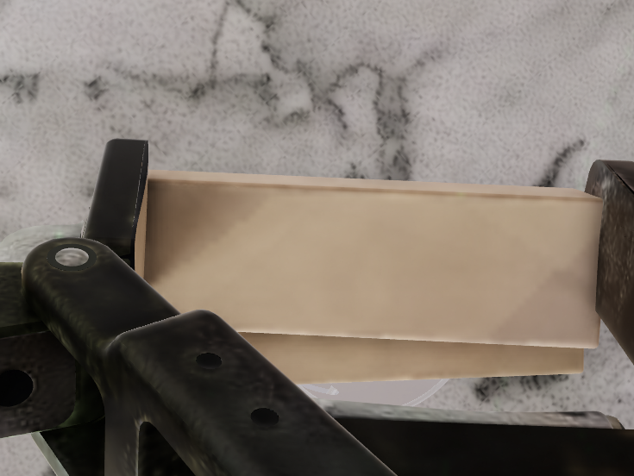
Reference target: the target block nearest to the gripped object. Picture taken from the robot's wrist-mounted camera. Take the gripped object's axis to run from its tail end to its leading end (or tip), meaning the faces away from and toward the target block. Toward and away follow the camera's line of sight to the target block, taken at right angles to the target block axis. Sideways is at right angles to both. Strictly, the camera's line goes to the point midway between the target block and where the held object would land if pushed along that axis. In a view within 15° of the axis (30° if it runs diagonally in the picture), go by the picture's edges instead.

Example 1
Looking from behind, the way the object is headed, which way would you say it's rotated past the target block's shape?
Clockwise.
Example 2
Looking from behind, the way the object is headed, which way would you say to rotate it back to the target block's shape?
Counterclockwise.
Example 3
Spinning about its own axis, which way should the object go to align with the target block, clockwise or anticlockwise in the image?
It should go anticlockwise.
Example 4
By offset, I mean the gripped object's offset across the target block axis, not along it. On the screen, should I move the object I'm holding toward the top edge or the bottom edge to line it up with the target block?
bottom
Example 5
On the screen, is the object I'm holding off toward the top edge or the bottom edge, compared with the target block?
top
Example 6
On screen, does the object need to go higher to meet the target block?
No
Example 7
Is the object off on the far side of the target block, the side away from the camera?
No
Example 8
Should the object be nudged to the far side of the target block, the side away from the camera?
Yes
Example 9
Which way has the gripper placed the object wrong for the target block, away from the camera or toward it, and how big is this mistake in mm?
Toward the camera, 18 mm.
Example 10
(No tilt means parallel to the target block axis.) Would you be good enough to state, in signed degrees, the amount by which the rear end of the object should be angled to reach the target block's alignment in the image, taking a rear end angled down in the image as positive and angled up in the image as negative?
-7.8°
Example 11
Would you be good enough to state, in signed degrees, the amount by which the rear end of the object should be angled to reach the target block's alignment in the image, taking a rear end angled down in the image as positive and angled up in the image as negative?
-7.8°
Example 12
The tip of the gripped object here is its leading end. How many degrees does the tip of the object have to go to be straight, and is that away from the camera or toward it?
7.5°, toward the camera
